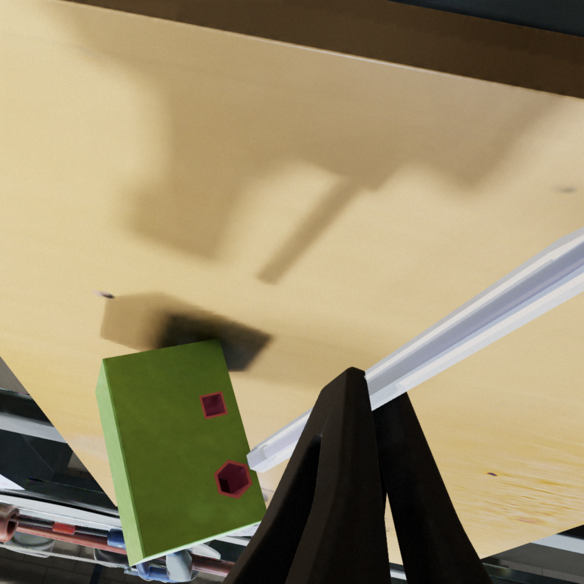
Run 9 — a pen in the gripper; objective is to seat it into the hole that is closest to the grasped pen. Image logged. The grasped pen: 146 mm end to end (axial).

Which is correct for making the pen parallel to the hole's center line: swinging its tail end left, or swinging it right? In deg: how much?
Left, 4°
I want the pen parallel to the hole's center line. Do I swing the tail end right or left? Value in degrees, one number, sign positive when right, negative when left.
-4
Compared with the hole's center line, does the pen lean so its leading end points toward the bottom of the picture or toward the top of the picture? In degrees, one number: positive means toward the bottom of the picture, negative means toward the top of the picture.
1
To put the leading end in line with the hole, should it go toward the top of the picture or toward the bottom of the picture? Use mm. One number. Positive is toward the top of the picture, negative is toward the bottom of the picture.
1.4
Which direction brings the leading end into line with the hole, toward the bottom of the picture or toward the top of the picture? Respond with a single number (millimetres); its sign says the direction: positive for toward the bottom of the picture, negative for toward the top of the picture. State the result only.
-1.4
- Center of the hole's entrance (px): [233, 478]
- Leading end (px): [257, 461]
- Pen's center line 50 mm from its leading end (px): [333, 414]
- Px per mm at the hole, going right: 2.8
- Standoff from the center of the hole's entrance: 36.1 mm
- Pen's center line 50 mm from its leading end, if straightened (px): [318, 418]
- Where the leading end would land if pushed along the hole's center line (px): [228, 482]
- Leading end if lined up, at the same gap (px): [263, 457]
